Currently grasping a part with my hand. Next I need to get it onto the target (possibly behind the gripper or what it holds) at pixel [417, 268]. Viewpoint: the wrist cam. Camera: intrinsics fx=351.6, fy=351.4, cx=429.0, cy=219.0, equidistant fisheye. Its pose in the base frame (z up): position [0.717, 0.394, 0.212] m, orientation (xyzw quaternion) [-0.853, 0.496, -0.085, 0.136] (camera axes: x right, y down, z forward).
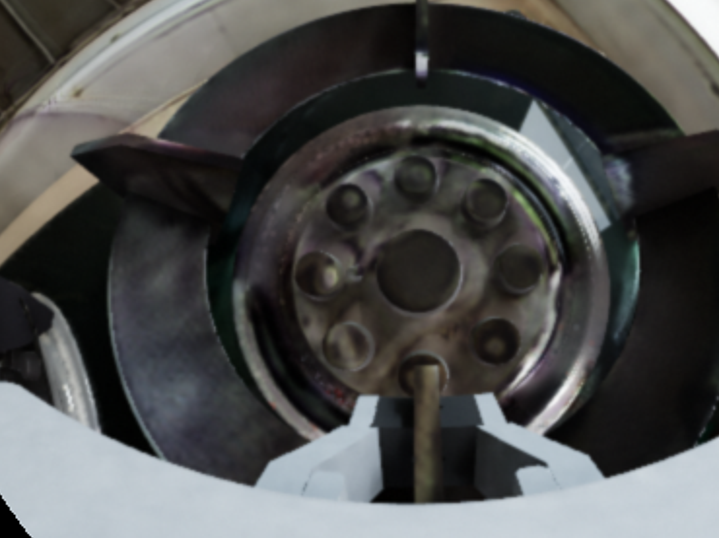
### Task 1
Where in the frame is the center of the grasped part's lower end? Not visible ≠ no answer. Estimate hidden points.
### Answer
[422, 240]
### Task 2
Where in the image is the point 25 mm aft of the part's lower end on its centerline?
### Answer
[422, 210]
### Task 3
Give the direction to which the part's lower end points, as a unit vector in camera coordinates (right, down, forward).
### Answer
[-0.02, 0.49, 0.87]
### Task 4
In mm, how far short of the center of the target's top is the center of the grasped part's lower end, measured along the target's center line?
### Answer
Can't tell exactly when looking along the axis: roughly 14 to 32 mm. A look from the side would settle it.
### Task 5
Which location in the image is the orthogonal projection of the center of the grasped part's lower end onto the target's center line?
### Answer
[416, 259]
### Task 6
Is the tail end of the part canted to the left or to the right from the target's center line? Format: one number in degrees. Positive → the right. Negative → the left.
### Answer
0
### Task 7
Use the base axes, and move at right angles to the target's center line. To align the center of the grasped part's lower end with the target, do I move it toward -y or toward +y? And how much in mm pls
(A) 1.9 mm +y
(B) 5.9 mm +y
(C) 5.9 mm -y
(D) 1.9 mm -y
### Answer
D
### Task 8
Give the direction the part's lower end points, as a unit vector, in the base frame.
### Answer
[-0.17, -0.09, -0.98]
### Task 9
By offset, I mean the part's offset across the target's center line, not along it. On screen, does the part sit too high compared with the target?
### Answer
Yes
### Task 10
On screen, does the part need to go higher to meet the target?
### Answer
No
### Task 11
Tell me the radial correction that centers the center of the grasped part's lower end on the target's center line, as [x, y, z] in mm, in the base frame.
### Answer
[-8.4, -1.9, 0.0]
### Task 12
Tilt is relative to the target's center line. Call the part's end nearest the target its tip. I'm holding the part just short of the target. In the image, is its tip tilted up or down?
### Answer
Down
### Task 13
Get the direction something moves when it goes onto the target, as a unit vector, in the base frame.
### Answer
[0.00, 0.00, -1.00]
